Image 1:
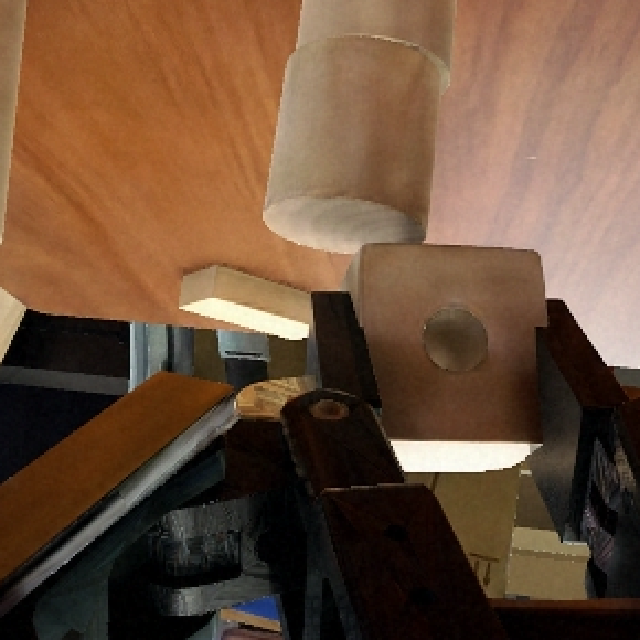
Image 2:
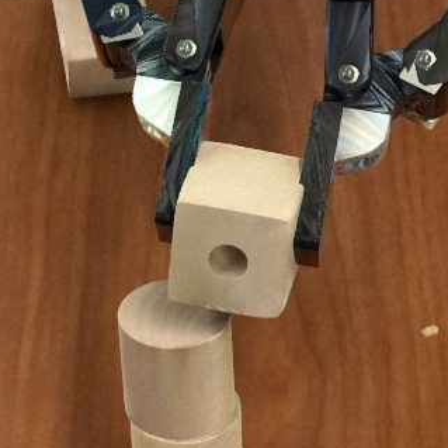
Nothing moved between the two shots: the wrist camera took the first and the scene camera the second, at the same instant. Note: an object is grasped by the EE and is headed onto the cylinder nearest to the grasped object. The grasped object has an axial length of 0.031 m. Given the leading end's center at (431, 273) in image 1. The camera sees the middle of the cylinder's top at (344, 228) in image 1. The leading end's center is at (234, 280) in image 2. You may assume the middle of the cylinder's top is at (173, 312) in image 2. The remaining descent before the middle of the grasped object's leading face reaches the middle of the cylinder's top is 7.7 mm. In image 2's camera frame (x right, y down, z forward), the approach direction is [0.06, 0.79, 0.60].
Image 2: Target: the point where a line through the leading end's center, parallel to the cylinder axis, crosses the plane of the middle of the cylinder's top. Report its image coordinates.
(235, 304)
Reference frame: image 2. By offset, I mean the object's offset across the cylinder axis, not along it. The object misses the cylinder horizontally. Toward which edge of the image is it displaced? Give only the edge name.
right
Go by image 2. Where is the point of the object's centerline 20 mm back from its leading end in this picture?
(241, 214)
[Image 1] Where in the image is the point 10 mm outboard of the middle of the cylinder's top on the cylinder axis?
(338, 283)
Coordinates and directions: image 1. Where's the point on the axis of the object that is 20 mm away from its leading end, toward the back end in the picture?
(435, 392)
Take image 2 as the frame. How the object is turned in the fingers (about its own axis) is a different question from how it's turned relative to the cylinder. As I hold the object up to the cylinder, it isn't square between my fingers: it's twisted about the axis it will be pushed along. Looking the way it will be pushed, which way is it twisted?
Clockwise
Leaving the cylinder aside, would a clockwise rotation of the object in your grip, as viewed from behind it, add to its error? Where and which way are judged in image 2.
Yes
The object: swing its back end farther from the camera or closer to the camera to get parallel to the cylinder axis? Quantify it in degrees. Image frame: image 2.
1° closer
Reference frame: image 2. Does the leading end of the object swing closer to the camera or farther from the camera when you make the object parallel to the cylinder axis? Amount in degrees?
1° farther
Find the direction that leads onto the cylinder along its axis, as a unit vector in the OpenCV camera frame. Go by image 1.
[0.12, -0.94, 0.33]
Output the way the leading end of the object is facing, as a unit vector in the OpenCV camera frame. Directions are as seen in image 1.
[0.01, -0.93, 0.37]
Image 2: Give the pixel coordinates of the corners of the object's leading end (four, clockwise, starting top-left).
(190, 238), (301, 258), (280, 324), (165, 302)
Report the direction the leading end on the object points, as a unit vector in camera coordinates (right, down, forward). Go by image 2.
[-0.05, 0.81, 0.59]
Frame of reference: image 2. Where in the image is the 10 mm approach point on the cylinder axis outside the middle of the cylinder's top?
(172, 281)
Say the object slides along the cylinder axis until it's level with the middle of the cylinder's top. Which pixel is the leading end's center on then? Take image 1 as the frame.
(434, 230)
